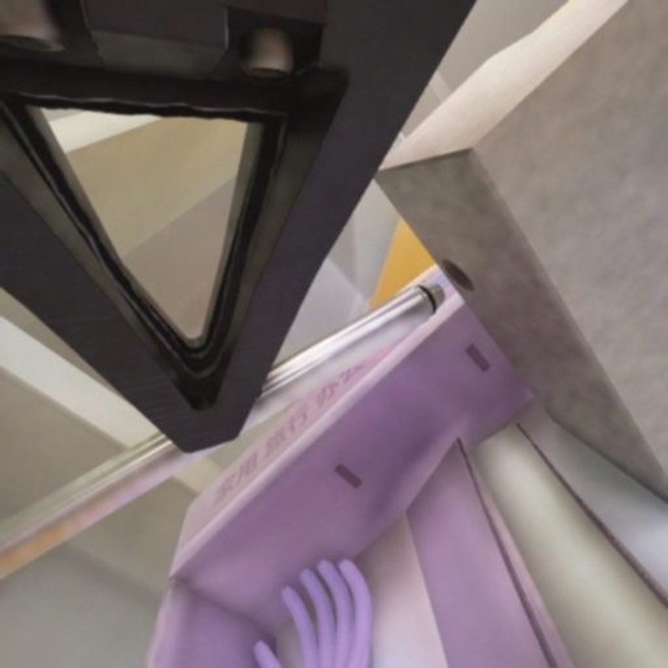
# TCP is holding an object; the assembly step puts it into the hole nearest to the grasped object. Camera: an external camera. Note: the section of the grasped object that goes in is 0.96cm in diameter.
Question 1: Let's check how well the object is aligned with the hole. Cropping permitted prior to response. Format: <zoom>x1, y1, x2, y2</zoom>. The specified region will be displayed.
<zoom>320, 240, 490, 410</zoom>
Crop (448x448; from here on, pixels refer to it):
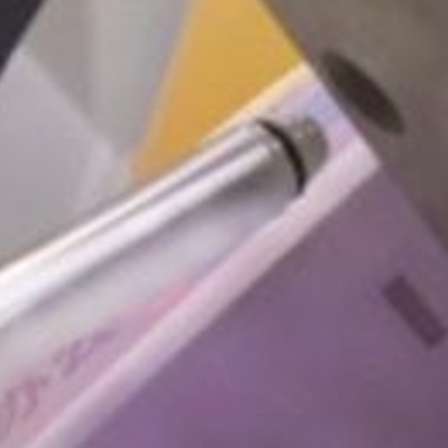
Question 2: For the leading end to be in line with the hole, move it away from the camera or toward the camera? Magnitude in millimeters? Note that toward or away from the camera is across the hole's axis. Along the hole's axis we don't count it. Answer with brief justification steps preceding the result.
Leading end at [316, 134], hole at [362, 93]
Gap along the axis ≈ 5.3 mm
Pushed straight in, it lands at [357, 97]
Its miss has a component of 6.1 px away from the camera
Scale that way ≈ 2.86 px/mm
Offset = 6.1 / 2.86 = 2.1 mm
Final answer: Toward, 2.1 mm
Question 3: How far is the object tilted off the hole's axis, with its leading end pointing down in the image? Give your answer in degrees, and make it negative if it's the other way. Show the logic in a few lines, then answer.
Leading end at [316, 134]
30 mm back along its center line: [56, 290]
If it were straight, that would be at [89, 343]
The difference has a component of 57.7 px up in the image
At about 10.58 px/mm, that's 57.7 / 10.58 = 5.5 mm
Its tail end leans asin(5.5 / 30) = 11° that way, so its leading end points down in the image
Final answer: 11
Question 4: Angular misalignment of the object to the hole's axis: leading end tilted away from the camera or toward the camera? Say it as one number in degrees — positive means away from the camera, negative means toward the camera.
18
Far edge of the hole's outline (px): [351, 103]
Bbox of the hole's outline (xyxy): [320, 50, 405, 136]
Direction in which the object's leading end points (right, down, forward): [0.85, -0.49, 0.21]
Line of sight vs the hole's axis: 75 deg
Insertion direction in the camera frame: [0.73, -0.68, -0.08]
